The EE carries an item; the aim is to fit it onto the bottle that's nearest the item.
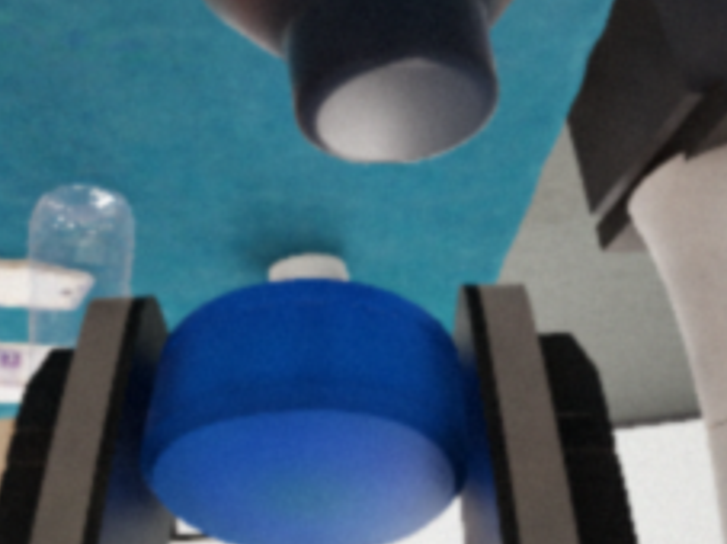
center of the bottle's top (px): (399, 117)
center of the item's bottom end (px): (309, 381)
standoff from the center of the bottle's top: 35.5 mm
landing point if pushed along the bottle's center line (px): (288, 120)

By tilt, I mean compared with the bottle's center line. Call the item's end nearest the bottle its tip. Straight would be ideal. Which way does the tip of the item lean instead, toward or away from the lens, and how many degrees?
Away from the lens, 25°

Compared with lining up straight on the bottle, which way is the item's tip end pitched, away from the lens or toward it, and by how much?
Away from the lens, 25°

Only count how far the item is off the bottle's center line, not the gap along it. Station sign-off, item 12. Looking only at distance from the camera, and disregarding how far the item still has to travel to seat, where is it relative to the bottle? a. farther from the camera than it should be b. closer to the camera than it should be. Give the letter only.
b

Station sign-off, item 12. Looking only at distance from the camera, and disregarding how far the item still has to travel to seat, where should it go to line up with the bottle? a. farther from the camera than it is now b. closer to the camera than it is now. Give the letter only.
a
